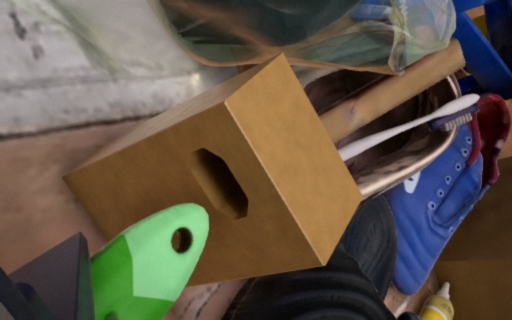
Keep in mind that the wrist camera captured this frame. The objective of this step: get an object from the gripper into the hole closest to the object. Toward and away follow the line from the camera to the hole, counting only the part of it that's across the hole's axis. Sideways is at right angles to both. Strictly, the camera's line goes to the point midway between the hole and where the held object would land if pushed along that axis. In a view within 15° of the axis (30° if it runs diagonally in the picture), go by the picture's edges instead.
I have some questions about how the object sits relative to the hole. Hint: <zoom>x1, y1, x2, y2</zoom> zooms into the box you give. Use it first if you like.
<zoom>70, 70, 320, 320</zoom>
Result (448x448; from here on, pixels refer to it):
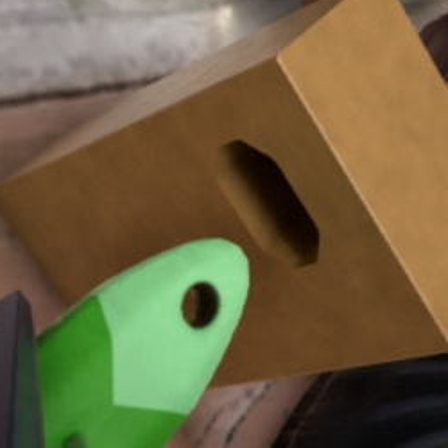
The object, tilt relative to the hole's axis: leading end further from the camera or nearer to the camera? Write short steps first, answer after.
If it were straight, the object would be seen about 51° from end-on
It's seen about 57° from end-on
Its rear end leans 57 - 51 = 6° further from the camera, so its leading end points nearer to the camera
=> Nearer
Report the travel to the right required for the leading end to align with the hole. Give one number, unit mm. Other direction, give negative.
-1.8
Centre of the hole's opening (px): [267, 205]
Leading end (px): [236, 252]
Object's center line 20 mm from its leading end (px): [168, 323]
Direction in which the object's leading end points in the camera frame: [0.52, -0.55, 0.65]
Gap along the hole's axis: 14.1 mm
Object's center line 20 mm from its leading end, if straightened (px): [174, 319]
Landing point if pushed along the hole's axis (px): [274, 211]
